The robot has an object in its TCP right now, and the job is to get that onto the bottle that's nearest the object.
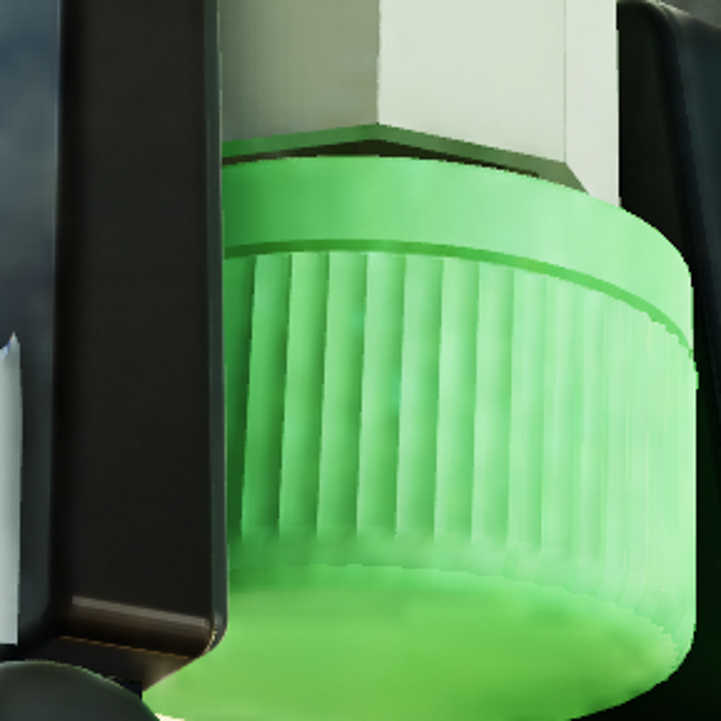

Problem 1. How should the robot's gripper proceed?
It's lined up and straight, so guide it straight on.
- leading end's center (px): [372, 283]
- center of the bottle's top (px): [365, 228]
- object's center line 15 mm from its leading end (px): [357, 647]
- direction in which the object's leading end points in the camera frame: [0.00, -0.88, 0.48]
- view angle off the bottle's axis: 68 degrees
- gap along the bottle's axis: 2.2 mm
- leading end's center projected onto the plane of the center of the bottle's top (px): [374, 233]
